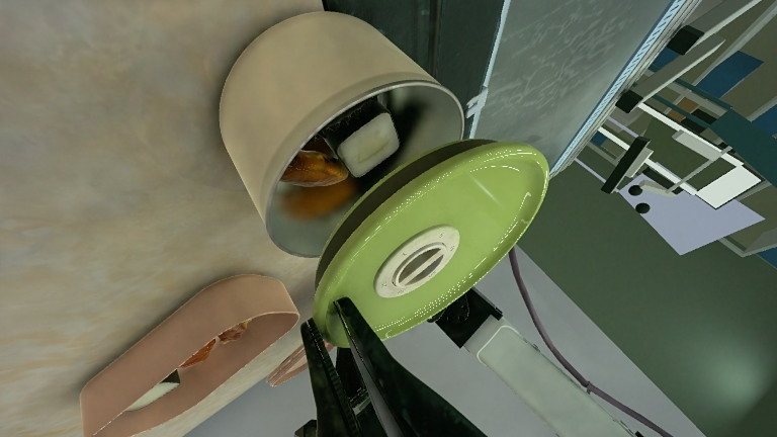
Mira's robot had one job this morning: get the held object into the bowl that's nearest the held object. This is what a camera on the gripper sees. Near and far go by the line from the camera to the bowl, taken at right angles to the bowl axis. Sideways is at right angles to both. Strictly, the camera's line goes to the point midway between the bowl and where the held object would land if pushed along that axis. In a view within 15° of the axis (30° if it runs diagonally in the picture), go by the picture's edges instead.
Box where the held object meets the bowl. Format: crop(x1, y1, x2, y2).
crop(200, 0, 610, 410)
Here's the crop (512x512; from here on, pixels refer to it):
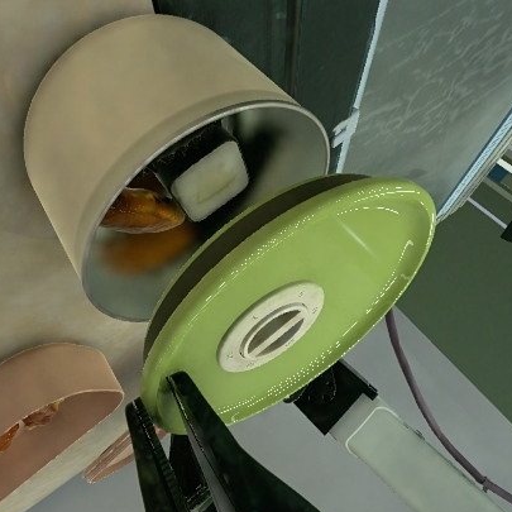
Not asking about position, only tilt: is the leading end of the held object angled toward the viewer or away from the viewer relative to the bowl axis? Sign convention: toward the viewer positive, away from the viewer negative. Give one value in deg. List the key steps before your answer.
If it were straight, the held object would be seen about 74° from end-on
It's seen about 64° from end-on
Its tail end leans 74 - 64 = 10° toward the viewer, so its leading end points away from the viewer
Final answer: -10
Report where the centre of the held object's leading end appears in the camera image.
[278, 301]
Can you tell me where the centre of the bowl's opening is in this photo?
[219, 234]
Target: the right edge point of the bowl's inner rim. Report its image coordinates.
[323, 148]
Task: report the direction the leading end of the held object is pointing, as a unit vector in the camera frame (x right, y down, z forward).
[-0.51, -0.65, 0.56]
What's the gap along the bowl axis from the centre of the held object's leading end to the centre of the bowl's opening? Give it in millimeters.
38.5 mm
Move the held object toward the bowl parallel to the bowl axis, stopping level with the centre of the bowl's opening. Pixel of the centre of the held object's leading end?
[222, 232]
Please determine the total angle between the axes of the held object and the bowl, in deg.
10
